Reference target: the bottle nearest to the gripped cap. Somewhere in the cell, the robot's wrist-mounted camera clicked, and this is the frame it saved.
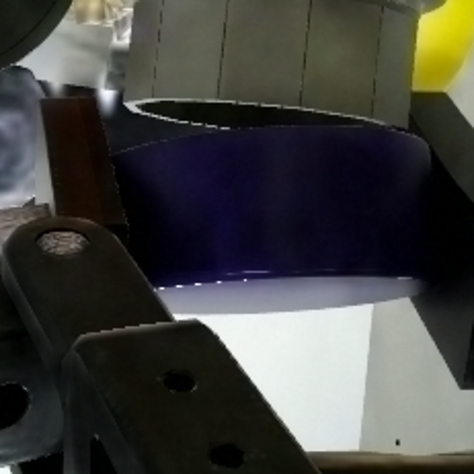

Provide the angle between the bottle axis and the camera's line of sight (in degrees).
84.4 deg
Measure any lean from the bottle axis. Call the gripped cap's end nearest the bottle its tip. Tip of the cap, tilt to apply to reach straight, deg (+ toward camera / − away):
8.4°
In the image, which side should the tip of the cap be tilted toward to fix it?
Right
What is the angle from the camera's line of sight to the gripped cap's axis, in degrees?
78.0 deg
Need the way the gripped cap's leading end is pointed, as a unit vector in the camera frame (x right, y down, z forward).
[-0.02, -0.97, 0.24]
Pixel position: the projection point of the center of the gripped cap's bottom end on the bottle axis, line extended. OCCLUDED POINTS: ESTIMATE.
(257, 163)
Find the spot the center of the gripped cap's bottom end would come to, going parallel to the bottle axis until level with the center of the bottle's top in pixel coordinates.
(259, 117)
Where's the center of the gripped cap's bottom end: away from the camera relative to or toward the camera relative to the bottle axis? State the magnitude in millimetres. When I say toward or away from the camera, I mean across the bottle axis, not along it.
Can't tell exactly from this view: somewhere between 11.0 mm toward and 1.0 mm away. I'd look again from closer, or from another side.
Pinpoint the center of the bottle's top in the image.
(261, 120)
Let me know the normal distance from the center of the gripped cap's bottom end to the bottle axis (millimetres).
2.9 mm
